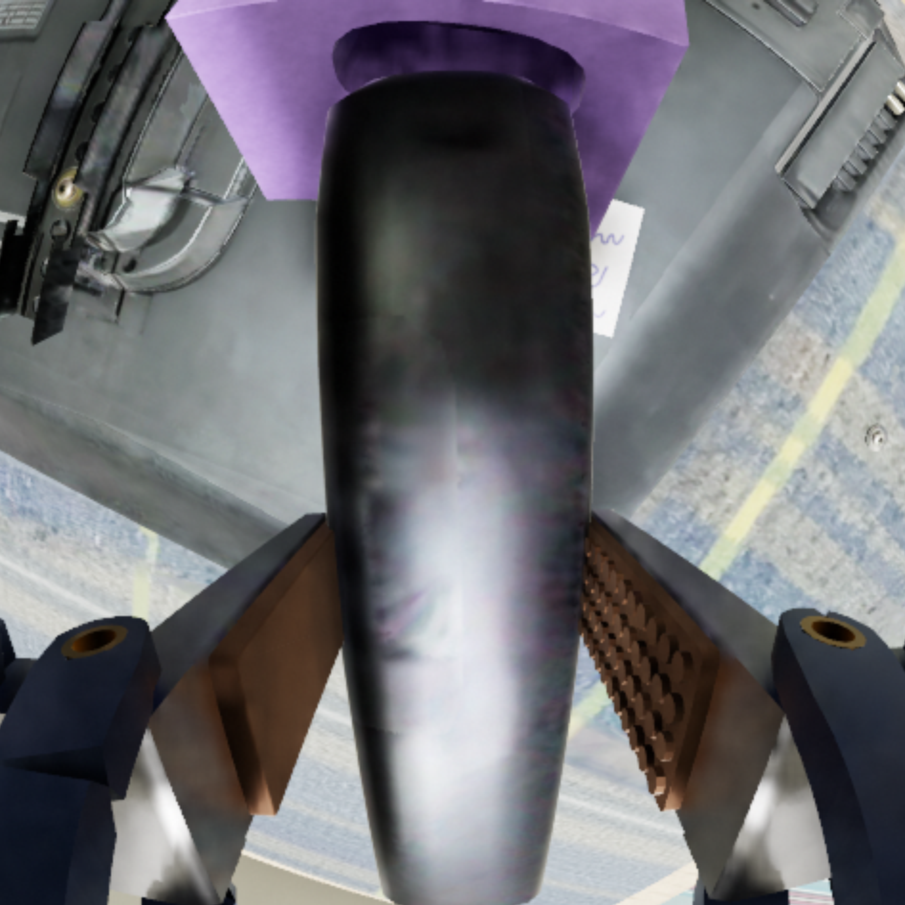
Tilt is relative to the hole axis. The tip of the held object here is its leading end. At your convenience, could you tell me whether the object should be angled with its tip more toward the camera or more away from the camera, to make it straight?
Away

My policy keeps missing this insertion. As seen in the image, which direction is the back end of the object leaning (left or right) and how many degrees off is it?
Right, 13 degrees
